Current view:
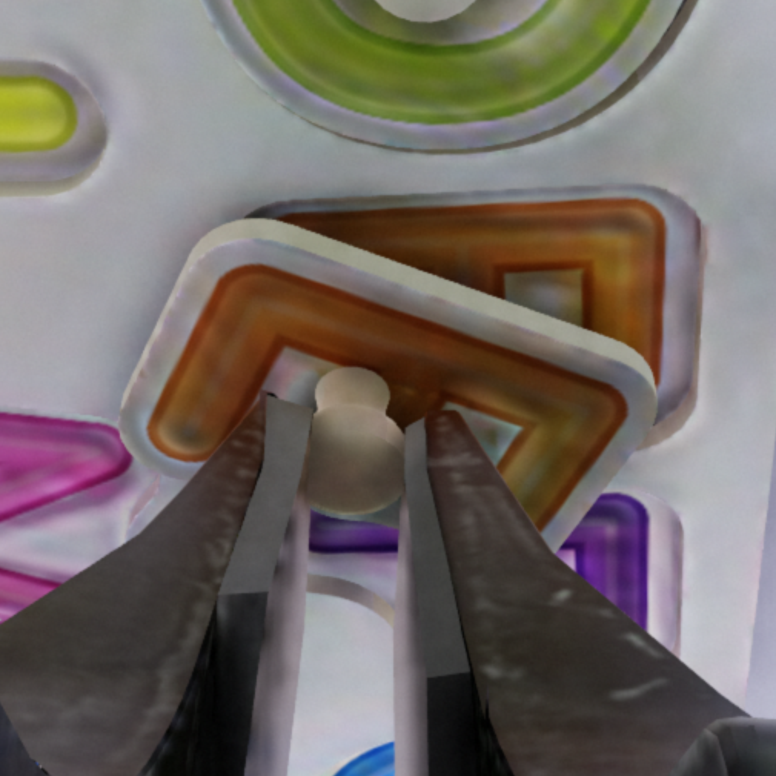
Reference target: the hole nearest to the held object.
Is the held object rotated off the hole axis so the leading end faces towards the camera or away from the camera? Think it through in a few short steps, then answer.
Leading end at [384, 398]
10 mm back along its center line: [382, 476]
If it were straight, that would be at [383, 468]
The difference has a component of 8.8 px away from the camera
At about 8.8 px/mm, that's 8.8 / 8.8 = 1.0 mm
Its back end leans asin(1.0 / 10) = 6° that way, so its leading end points towards the camera
So: Towards

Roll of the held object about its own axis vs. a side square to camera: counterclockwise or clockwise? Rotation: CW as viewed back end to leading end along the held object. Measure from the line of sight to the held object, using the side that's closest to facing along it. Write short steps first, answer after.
Across its leading end, its midline runs from [156, 321] to [599, 471]
Square to the camera, that would run from [144, 390] to [627, 406]
So it's rolled about 23° clockwise
So: Clockwise

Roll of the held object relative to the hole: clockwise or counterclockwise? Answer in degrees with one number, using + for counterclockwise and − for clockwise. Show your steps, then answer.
Across its leading end, its midline runs from [156, 321] to [599, 471]
Matched to the hole, that would run from [146, 406] to [629, 390]
So it's rolled about 28° clockwise
So: -28

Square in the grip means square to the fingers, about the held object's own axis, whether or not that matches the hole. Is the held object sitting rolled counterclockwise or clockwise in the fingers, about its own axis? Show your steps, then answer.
Across its leading end, its midline runs from [156, 321] to [599, 471]
Square in the fingers, that would run from [143, 384] to [626, 412]
So it's rolled about 20° clockwise
So: Clockwise

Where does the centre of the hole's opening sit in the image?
[463, 331]

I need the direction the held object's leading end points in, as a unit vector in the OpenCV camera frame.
[0.05, -0.62, 0.79]

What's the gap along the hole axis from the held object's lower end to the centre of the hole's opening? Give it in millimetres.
10.8 mm

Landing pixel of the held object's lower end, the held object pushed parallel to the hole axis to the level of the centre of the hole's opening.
[385, 331]
